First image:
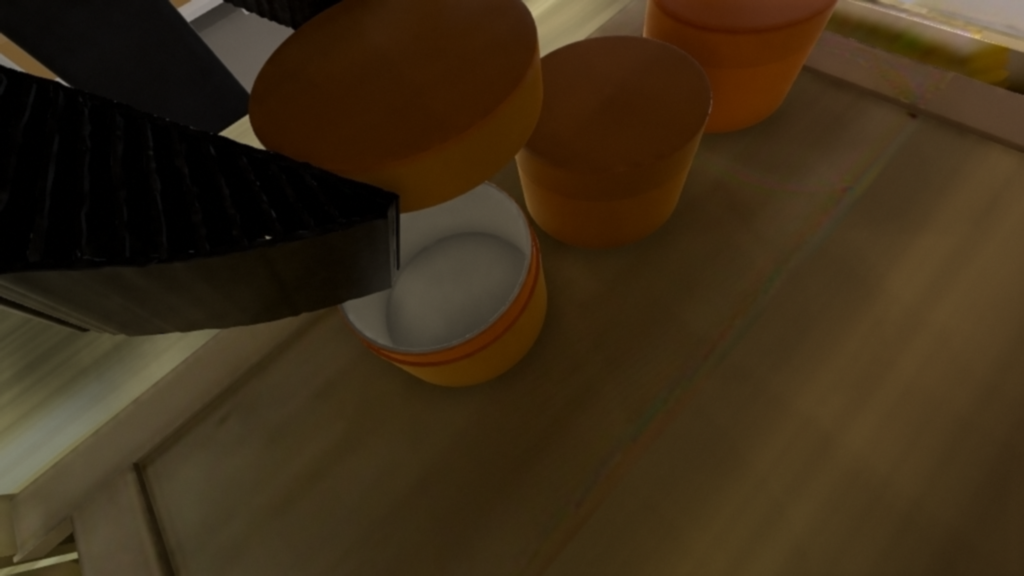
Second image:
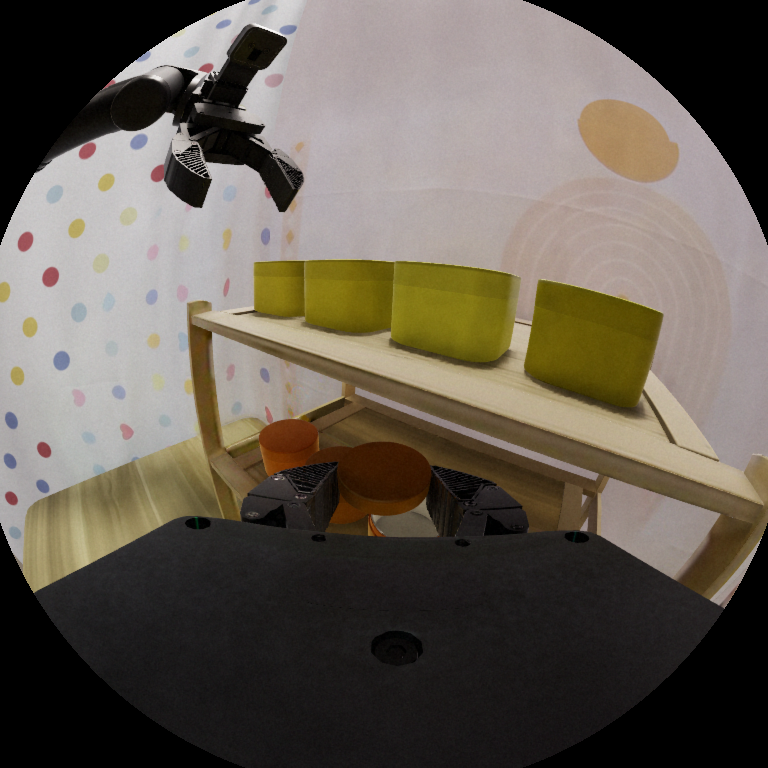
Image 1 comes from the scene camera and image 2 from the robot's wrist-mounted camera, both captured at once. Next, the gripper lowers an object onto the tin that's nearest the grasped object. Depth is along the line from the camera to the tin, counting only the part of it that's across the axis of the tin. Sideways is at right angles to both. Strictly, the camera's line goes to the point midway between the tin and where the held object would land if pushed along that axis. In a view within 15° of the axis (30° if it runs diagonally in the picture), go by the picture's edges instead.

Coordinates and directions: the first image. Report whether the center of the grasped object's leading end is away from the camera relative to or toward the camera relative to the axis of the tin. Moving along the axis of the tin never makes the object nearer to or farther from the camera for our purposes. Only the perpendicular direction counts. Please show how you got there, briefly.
The first image: leading end at x=412, y=110, tin at x=430, y=253
The second image: leading end at x=383, y=481, tin at x=409, y=512
Let g be the gap along the axis, d the offset away from the first image's camera, and s the offset to the right in the first image
s ≈ 11.5 mm
In the first image it looks 25.5 mm out along the axis: 0.61 g + 0.79 d - 0.08 s = 25.5
In the second image it looks 14.9 mm out along the axis: 0.67 g - 0.57 d + 0.48 s = 14.9
Solving: g = 25.6 mm, d = 13.7 mm
Final answer: Away
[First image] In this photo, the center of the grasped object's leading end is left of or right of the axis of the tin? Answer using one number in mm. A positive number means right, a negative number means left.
11.5
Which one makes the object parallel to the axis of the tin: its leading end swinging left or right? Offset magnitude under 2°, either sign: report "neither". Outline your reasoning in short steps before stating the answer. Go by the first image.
Leading end at x=412, y=110
10 mm back along its center line: x=390, y=61
If it were straight, that would be at x=390, y=61
The difference has a component of 0.6 px right
At about 5.68 px/mm, that's 0.6 / 5.68 = 0.1 mm
Its tail end leans asin(0.1 / 10) = 1° that way, so its leading end points left
Final answer: neither
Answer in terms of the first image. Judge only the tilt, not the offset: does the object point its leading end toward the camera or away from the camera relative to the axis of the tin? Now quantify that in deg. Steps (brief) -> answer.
If it were straight, the object would be seen about 56° from end-on
It's seen about 56° from end-on
Its tail end leans 56 - 56 = 0°
Final answer: 0°
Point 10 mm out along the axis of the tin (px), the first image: x=414, y=229
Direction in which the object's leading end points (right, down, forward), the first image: [0.15, 0.45, 0.88]
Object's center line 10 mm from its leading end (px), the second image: x=384, y=468
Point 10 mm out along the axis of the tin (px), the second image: x=411, y=501
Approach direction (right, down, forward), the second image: [-0.06, 0.92, 0.39]
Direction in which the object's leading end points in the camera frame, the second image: [-0.04, 0.92, 0.39]
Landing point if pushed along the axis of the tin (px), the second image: x=381, y=511
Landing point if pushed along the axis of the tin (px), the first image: x=450, y=194
